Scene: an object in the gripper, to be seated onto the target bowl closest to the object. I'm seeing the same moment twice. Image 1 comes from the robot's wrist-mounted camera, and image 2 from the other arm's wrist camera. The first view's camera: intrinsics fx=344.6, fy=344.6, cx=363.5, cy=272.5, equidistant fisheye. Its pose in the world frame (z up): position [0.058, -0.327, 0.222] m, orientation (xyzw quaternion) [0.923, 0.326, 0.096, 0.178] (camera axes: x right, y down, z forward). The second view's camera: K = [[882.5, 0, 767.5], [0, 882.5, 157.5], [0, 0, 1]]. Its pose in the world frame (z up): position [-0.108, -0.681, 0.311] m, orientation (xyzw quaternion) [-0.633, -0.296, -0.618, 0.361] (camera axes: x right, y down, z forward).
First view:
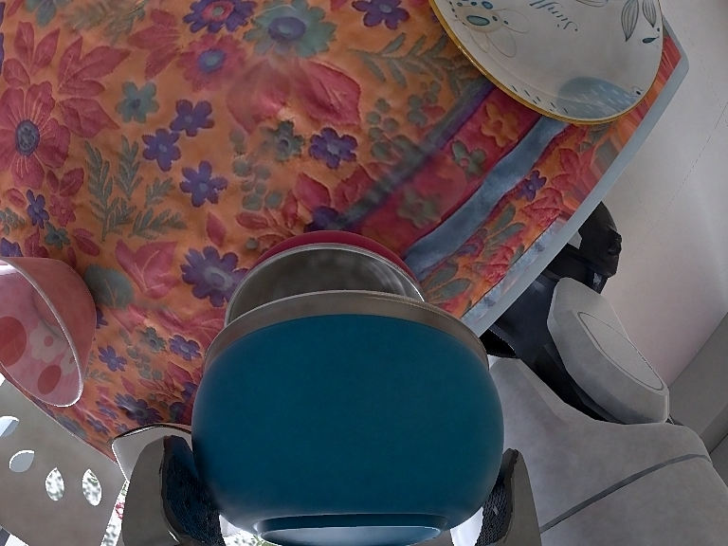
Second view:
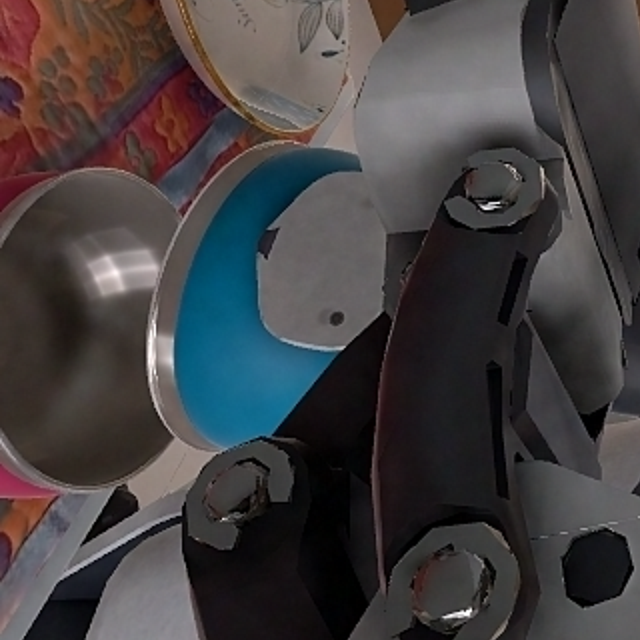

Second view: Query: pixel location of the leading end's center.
[261, 291]
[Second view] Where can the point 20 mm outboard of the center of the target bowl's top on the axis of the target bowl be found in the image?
[167, 319]
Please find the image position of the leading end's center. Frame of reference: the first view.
[346, 398]
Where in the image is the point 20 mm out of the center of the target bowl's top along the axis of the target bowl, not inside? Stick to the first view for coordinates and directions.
[328, 370]
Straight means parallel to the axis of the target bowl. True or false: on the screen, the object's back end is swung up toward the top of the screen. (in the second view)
False
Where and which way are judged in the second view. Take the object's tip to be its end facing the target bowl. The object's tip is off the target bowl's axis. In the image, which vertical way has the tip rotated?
Up
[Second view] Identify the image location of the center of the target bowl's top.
[114, 324]
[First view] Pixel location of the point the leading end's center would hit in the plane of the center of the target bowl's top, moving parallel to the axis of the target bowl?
[344, 334]
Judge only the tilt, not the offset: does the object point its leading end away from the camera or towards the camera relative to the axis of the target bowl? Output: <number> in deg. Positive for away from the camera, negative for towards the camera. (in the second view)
3
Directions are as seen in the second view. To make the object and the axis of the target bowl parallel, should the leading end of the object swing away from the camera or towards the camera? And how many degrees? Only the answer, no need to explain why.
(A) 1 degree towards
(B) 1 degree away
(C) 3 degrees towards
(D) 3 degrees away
C
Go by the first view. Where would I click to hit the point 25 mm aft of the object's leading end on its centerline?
[348, 450]
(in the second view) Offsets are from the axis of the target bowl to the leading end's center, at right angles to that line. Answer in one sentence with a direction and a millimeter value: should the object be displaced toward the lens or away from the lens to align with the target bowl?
It should be displaced 10.6 mm toward the lens.
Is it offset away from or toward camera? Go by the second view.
Away
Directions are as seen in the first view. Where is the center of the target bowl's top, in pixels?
[328, 348]
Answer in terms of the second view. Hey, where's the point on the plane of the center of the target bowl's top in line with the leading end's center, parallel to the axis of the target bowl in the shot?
[133, 303]
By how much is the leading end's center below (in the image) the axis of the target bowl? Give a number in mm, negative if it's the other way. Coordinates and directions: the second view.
-7.5
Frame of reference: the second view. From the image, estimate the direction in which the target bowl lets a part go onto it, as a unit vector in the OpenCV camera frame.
[-1.00, 0.09, -0.02]
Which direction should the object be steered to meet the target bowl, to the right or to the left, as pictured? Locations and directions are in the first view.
It should be steered to the left.
